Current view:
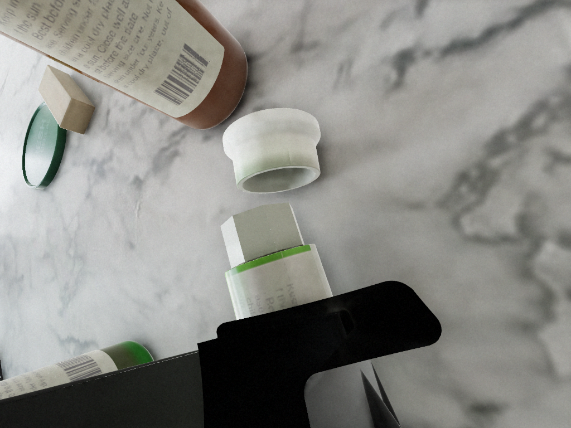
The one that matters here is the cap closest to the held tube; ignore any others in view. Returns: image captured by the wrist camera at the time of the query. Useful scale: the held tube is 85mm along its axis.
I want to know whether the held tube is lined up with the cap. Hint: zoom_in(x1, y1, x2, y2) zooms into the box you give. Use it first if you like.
zoom_in(110, 130, 370, 390)
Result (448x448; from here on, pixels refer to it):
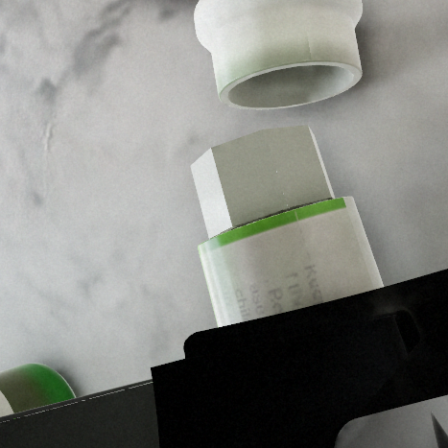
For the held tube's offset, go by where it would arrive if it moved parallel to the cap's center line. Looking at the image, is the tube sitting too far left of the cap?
Yes
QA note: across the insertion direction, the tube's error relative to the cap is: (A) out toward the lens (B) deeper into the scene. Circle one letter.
A
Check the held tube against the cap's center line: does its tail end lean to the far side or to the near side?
Near side
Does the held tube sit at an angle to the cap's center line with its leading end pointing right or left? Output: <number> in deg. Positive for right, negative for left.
-8
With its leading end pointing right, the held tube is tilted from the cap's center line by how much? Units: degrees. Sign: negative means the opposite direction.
-8
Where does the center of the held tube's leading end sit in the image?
(254, 149)
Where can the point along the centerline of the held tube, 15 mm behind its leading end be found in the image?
(278, 227)
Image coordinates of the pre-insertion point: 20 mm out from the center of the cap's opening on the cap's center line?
(307, 187)
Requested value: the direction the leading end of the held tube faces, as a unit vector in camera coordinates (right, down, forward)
[-0.30, -0.93, 0.22]
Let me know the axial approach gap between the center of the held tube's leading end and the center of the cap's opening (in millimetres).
11.6
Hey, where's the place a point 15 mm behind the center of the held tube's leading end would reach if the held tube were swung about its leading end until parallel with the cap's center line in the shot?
(267, 230)
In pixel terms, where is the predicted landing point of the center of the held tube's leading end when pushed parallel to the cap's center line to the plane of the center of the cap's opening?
(246, 90)
